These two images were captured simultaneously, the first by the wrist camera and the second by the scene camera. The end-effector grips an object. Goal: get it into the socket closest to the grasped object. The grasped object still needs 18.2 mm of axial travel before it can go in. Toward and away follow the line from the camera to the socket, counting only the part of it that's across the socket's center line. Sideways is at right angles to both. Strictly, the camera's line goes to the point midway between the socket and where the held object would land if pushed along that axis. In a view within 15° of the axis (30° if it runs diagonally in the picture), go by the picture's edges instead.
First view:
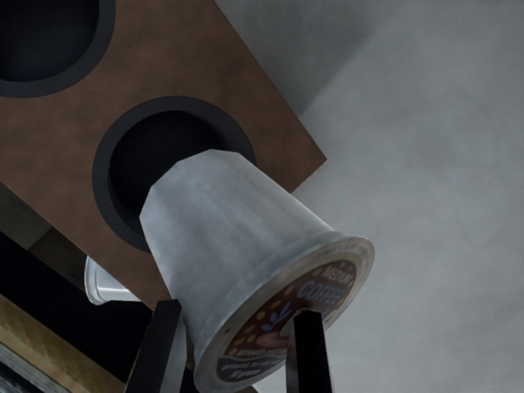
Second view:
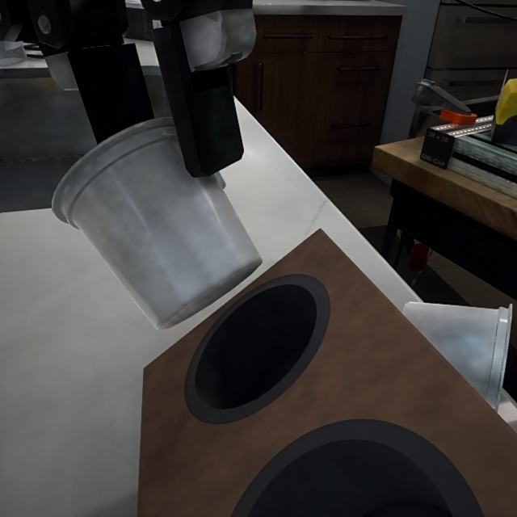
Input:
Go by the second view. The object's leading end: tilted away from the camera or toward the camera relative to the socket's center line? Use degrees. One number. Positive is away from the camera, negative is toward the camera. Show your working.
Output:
If it were straight, the object would be seen about 65° from end-on
It's seen about 97° from end-on
Its back end leans 97 - 65 = 32° away from the camera, so its leading end points toward the camera
Final answer: -32
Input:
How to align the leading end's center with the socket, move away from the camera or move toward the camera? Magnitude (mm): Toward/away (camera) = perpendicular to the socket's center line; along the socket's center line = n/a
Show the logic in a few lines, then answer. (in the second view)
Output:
The second view: leading end at [212, 295], socket at [252, 341]
The first view: leading end at [199, 201], socket at [180, 179]
Let g be the gap along the axis, d the offset away from the second view's camera, and s the offset to the right in the second view
s ≈ 1.1 mm
In the second view it looks 17.6 mm out along the axis: 0.85 g + 0.53 d = 17.6
In the first view it looks 8.3 mm out along the axis: 0.22 g + 0.93 d + 0.29 s = 8.3
Solving: g = 18.0 mm, d = 4.3 mm
Final answer: toward, 4.3 mm
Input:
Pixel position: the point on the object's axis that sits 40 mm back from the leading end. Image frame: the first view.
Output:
[279, 302]
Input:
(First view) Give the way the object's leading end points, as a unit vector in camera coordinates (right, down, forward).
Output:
[-0.57, -0.60, 0.57]
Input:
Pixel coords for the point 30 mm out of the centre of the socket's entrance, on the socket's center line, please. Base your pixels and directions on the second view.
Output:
[187, 275]
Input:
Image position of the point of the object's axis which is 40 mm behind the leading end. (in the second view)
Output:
[140, 187]
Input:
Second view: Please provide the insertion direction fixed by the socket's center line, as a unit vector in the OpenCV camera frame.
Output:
[0.60, 0.68, 0.43]
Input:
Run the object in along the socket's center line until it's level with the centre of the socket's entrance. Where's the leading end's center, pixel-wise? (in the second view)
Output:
[250, 333]
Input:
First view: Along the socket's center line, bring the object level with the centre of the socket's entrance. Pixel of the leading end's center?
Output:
[189, 189]
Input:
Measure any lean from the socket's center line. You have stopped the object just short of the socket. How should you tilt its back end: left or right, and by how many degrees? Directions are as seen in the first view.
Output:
Left, 18°
